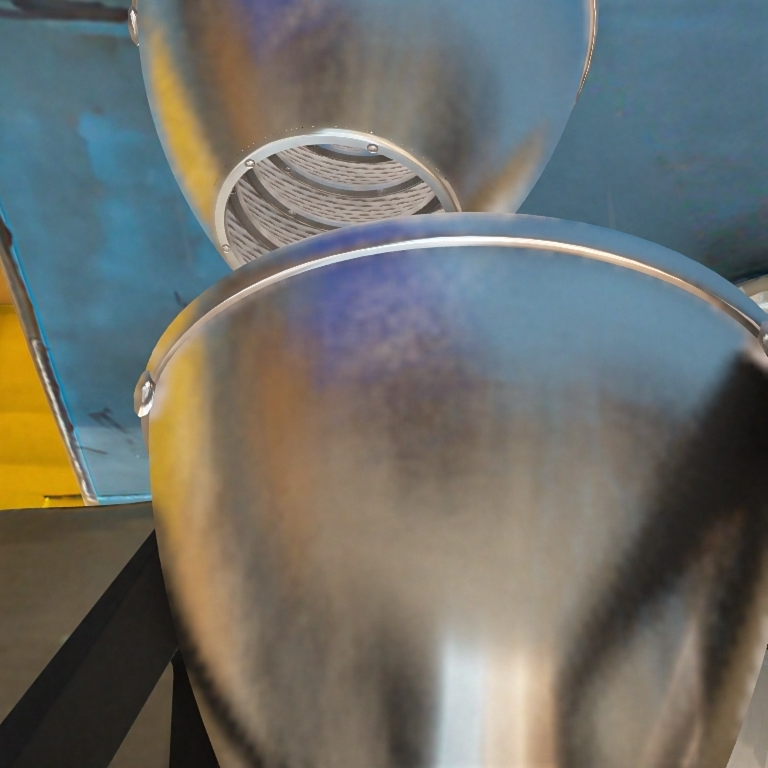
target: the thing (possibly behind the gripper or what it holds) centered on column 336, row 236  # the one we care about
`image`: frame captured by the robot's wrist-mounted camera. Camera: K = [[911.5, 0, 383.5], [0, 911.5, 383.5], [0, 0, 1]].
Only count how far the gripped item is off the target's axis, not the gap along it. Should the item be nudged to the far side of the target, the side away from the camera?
No

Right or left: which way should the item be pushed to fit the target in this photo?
It should be pushed to the left.

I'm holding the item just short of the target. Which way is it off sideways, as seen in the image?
Right.
